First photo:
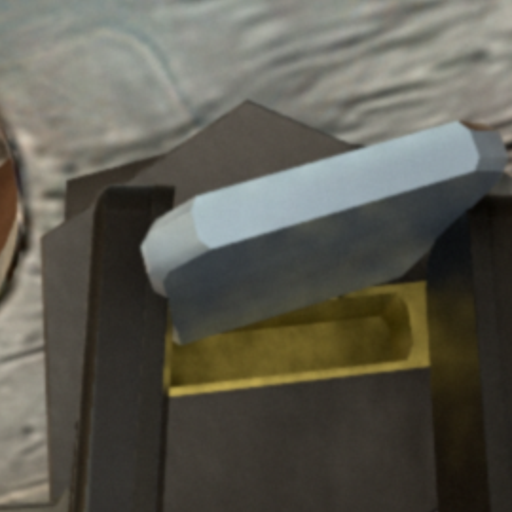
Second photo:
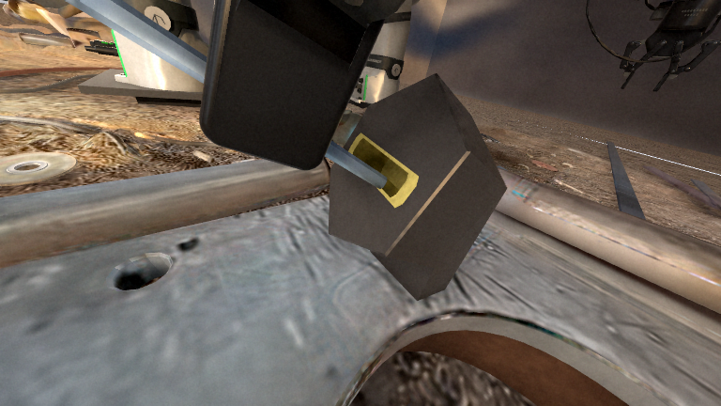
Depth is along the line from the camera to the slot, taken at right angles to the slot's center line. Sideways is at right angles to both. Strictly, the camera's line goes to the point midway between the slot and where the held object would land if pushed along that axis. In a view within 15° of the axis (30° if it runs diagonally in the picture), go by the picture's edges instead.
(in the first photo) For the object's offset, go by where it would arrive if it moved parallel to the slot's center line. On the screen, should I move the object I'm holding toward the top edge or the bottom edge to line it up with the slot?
bottom

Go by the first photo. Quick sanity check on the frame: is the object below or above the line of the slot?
Above

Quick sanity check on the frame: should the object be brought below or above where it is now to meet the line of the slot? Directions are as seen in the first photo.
Below

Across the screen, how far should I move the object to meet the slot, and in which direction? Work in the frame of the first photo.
1.7 mm to the left

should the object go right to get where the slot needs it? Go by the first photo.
no

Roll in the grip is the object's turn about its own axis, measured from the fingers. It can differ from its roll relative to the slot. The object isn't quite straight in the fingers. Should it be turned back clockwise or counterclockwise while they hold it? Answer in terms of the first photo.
It should be turned back clockwise, 18.1 degrees.

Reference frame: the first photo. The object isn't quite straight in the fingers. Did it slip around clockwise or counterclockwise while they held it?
It slipped around counterclockwise, 18.1 degrees.

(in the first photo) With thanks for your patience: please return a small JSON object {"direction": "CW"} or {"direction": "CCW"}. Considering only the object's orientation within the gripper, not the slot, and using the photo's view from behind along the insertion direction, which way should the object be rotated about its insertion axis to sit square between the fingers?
{"direction": "CW"}

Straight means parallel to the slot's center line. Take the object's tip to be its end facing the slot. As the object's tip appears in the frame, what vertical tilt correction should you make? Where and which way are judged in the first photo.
Tip tilted down

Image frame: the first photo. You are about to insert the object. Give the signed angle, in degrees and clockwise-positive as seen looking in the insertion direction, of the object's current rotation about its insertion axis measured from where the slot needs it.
-10.8°

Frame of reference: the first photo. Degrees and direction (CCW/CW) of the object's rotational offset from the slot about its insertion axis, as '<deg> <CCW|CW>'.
10.8 CCW
